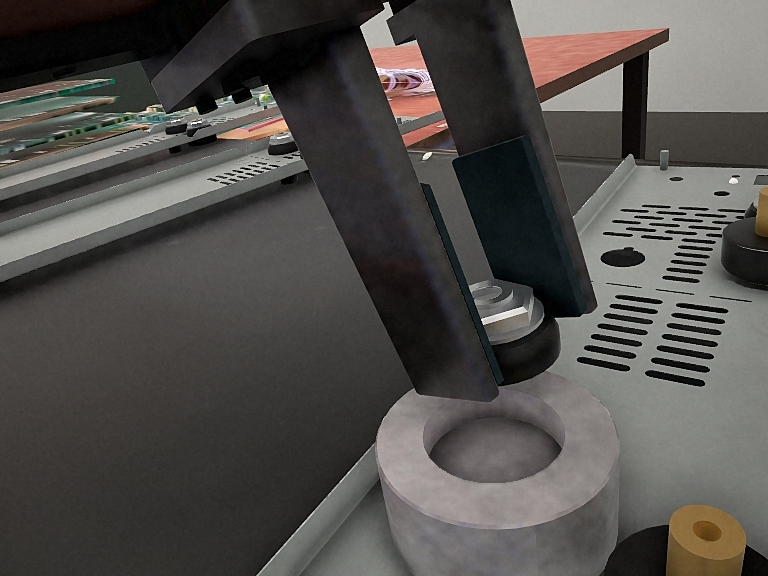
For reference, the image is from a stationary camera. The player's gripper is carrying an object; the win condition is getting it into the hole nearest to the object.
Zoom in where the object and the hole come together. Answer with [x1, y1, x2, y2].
[330, 250, 630, 550]
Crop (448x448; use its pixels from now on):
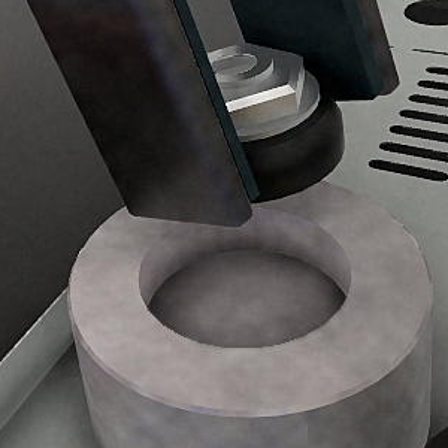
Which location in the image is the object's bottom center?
[247, 148]
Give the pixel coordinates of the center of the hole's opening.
[242, 271]
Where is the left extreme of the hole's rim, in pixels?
[138, 276]
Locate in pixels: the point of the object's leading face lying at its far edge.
[242, 102]
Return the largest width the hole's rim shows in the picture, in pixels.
213
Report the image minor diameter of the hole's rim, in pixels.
141
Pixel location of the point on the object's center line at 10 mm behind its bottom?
[238, 93]
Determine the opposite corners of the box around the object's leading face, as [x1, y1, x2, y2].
[154, 101, 344, 204]
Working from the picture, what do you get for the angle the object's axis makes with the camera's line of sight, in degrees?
58
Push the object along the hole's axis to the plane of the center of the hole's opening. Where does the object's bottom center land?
[253, 222]
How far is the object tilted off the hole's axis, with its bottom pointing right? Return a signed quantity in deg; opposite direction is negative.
3
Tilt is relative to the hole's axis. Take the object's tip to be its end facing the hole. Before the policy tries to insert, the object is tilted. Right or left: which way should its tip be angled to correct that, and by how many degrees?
Left, 3 degrees
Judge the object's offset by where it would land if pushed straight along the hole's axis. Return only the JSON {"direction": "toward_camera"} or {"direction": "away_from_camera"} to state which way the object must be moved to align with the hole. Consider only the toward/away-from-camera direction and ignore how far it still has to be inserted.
{"direction": "toward_camera"}
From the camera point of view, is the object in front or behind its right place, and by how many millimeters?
Behind, 12 mm
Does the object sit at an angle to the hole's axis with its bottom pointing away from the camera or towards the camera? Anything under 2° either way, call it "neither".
neither
